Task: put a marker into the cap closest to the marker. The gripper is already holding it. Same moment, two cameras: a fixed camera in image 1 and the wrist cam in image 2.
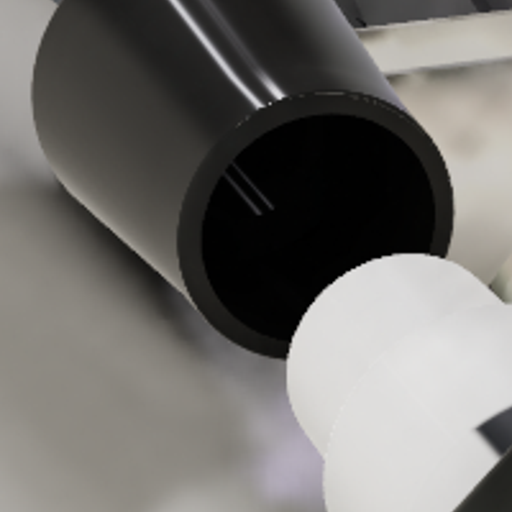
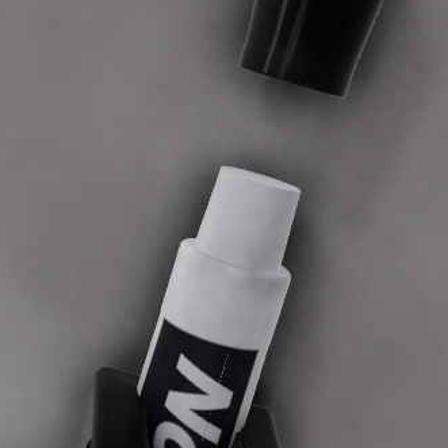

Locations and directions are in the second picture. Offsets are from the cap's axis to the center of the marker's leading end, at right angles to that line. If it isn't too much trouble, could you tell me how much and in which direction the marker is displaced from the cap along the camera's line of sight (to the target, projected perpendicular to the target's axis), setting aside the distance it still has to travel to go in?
2 mm away from the camera
